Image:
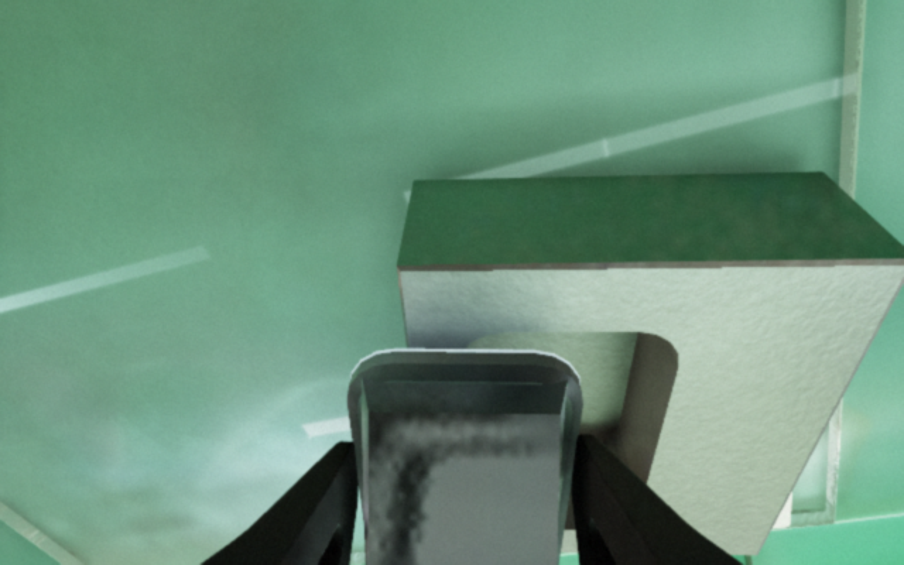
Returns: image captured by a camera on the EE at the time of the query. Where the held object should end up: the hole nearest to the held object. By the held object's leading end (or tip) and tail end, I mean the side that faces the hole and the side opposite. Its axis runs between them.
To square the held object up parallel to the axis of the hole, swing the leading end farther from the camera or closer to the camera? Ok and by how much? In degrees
closer, 5 deg
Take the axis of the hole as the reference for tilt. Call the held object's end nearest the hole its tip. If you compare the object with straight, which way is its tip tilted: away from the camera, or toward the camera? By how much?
Away from the camera, 5 degrees
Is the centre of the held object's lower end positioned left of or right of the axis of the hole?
left
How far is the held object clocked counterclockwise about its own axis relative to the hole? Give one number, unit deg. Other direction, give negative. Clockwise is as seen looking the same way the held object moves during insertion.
-2
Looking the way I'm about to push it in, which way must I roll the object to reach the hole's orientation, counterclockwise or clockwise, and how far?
Counterclockwise, 2°.
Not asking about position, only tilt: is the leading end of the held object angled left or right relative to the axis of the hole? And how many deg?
left, 1 deg
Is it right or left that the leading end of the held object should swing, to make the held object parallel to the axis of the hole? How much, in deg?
right, 1 deg
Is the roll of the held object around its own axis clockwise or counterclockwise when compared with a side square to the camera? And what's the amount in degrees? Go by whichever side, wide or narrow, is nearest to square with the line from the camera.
0 deg
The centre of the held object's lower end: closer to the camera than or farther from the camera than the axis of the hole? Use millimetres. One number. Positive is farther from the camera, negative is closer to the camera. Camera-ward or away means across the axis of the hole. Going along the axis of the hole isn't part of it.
-4
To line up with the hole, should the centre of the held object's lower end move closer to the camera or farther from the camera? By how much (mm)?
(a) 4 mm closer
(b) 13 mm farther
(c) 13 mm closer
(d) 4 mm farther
d
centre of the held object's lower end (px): (464, 473)
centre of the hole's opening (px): (558, 446)
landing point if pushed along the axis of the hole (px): (464, 437)
